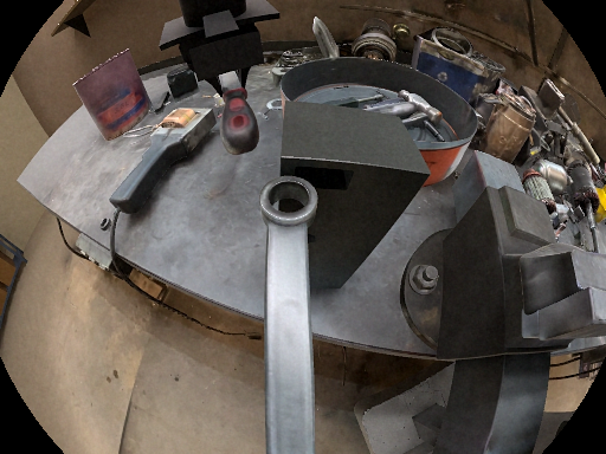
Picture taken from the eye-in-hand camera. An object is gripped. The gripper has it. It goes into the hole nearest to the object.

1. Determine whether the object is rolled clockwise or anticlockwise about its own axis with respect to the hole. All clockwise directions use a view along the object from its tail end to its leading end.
Anticlockwise
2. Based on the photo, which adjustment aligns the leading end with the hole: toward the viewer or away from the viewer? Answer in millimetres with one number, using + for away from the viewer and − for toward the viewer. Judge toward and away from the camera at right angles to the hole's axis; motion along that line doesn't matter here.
-0.6
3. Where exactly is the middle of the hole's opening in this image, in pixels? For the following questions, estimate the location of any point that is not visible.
(323, 178)
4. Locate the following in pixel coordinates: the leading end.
(289, 183)
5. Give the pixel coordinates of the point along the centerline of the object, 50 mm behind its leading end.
(286, 327)
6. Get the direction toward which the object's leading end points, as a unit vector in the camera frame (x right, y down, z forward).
[-0.02, -0.84, 0.54]
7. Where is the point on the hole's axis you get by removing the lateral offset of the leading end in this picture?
(323, 181)
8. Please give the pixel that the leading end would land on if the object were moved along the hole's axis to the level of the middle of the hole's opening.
(289, 181)
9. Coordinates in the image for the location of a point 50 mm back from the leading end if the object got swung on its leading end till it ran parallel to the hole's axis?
(288, 328)
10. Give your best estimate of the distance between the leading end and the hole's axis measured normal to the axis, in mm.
12.5 mm
